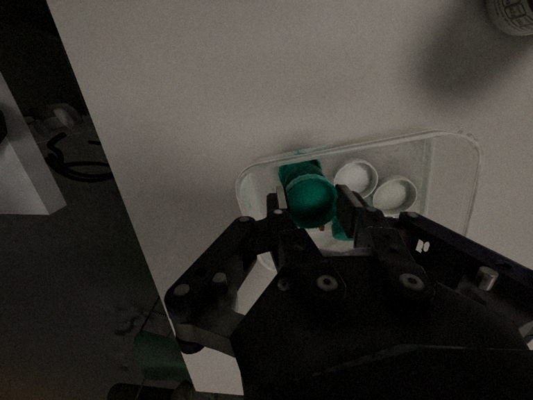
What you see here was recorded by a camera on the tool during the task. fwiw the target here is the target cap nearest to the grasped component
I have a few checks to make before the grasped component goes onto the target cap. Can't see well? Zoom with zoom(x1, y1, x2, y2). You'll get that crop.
zoom(270, 120, 380, 230)
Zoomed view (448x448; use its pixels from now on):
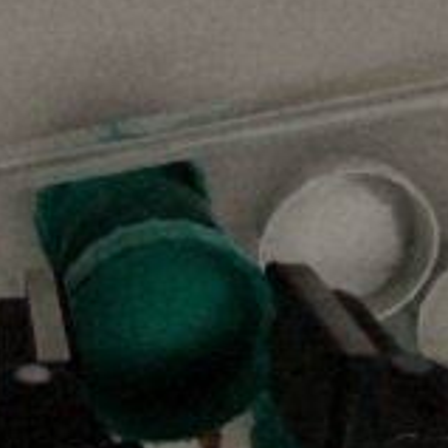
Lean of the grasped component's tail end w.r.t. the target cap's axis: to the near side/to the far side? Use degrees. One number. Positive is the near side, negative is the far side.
0
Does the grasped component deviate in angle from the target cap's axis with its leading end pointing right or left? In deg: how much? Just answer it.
5° left
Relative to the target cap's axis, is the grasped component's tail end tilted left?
no
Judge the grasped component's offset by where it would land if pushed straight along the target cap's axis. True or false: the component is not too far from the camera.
True
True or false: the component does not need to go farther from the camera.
False
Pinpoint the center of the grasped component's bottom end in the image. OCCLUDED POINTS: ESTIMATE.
(156, 317)
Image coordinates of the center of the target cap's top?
(145, 274)
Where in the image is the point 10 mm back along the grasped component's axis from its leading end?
(166, 342)
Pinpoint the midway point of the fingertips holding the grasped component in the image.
(157, 318)
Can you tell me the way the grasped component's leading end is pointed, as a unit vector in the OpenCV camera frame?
[0.00, -0.45, 0.89]
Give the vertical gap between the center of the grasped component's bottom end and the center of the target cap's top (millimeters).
34.1
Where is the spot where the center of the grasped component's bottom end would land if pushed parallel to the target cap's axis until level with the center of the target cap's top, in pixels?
(143, 244)
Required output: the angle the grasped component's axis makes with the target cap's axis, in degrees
5
